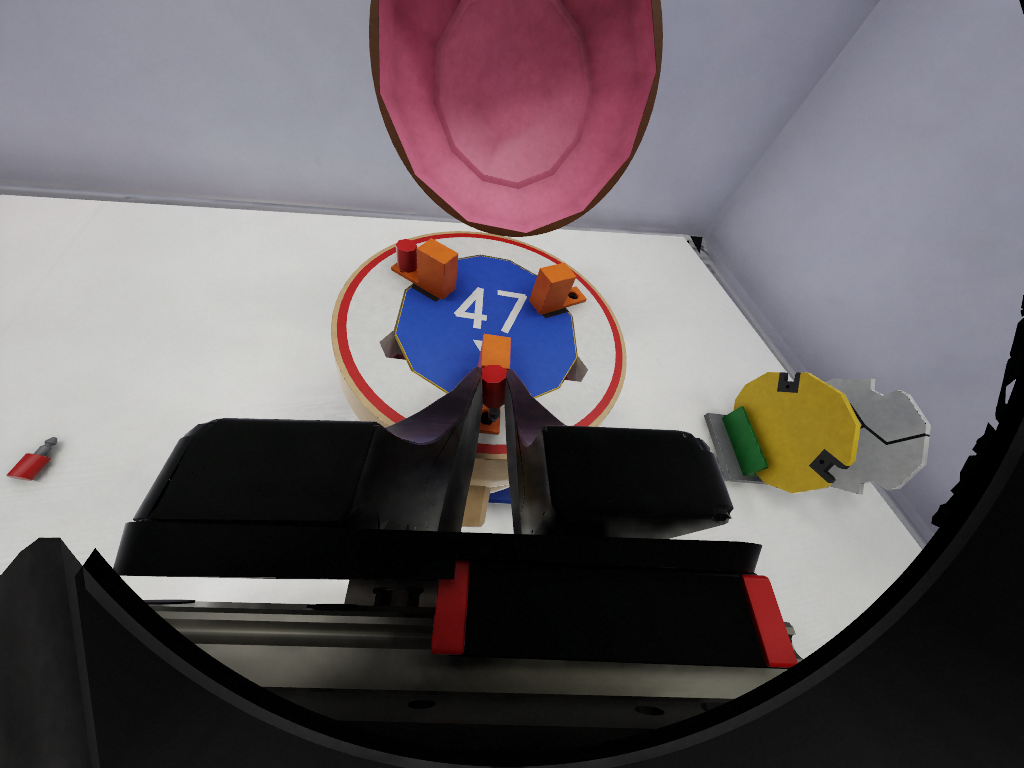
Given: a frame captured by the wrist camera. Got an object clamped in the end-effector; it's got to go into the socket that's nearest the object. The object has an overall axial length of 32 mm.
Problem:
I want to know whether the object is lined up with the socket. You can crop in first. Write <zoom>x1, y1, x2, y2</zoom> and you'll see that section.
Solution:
<zoom>440, 370, 540, 470</zoom>
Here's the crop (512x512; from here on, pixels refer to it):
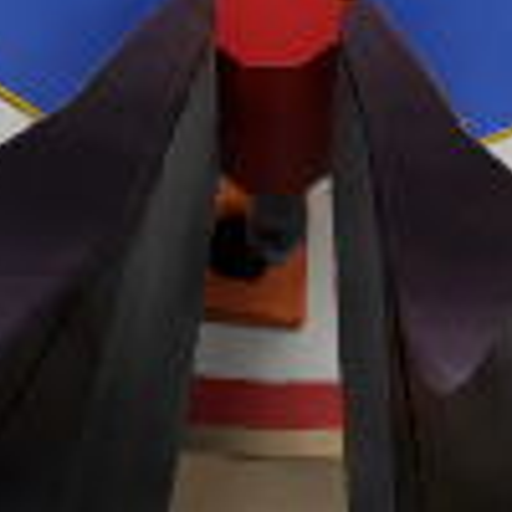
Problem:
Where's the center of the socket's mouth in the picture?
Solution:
(239, 242)
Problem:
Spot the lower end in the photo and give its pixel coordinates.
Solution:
(277, 255)
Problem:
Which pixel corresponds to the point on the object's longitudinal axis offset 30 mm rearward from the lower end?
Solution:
(273, 29)
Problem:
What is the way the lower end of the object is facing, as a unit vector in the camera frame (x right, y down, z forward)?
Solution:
[-0.03, 0.73, 0.68]
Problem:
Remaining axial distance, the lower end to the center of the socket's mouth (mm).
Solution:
3.3 mm
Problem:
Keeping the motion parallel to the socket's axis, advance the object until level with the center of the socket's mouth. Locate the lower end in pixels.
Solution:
(272, 270)
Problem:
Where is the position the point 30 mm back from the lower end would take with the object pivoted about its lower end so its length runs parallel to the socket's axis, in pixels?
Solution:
(333, 99)
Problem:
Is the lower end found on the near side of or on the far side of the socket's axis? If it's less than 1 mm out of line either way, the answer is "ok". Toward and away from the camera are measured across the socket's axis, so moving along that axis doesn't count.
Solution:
Near side
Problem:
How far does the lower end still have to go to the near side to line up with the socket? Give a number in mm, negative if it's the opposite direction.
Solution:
-1.8
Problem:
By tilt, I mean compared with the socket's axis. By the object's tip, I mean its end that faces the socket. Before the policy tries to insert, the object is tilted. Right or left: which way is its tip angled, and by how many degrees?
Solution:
Right, 13 degrees
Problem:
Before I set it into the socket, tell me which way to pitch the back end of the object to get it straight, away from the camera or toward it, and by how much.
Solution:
Toward the camera by 11°
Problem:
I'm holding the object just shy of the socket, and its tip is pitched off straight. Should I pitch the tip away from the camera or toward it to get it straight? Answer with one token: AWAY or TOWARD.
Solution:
AWAY
